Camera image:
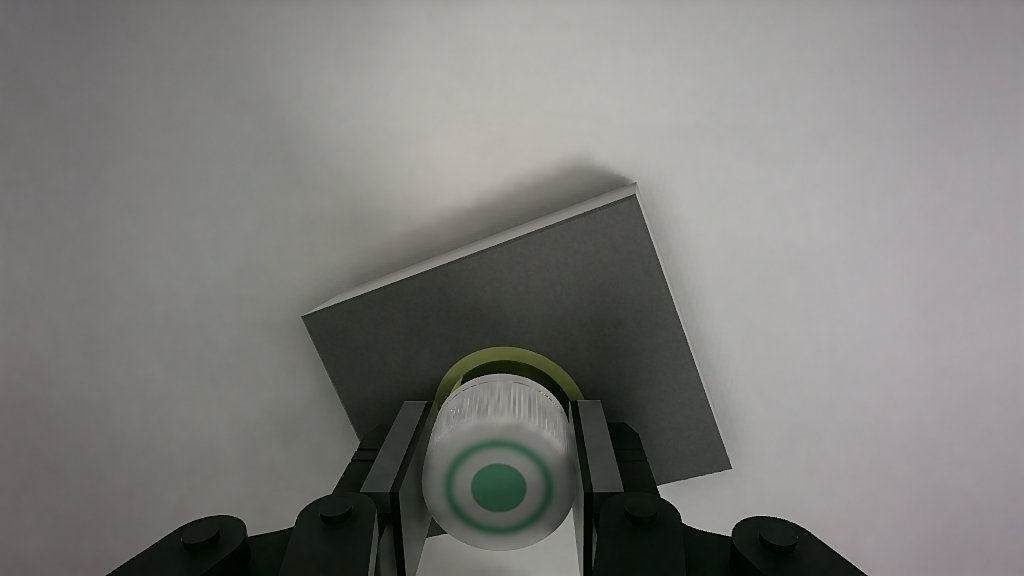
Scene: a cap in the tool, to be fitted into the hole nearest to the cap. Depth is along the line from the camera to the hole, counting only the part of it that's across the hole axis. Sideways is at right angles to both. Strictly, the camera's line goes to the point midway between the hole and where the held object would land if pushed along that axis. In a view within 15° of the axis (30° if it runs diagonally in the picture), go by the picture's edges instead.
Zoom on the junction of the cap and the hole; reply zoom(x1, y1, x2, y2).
zoom(410, 290, 650, 530)
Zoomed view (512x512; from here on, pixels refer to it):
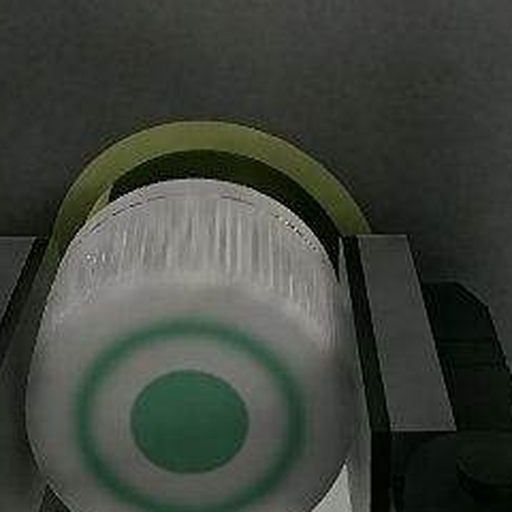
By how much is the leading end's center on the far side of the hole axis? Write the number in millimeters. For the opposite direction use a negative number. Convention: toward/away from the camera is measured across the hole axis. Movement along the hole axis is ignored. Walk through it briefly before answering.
Leading end at [196, 309], hole at [212, 282]
Gap along the axis ≈ 12.7 mm
Pushed straight in, it lands at [220, 255]
Its miss has a component of 27.7 px nearer to the camera
Scale that way ≈ 7.8 px/mm
Offset = 27.7 / 7.8 = 3.6 mm
Answer: -3.6
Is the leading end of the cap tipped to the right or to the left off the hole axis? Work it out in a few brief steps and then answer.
Leading end at [196, 309]
10 mm back along its center line: [192, 363]
If it were straight, that would be at [174, 359]
The difference has a component of 18.4 px to the right
At about 10.38 px/mm, that's 18.4 / 10.38 = 1.8 mm
Its back end leans asin(1.8 / 10) = 10° that way, so its leading end points to the left
Answer: left
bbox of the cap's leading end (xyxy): [53, 177, 340, 433]
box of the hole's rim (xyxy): [78, 149, 353, 408]
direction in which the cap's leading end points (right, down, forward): [0.02, -0.29, 0.96]
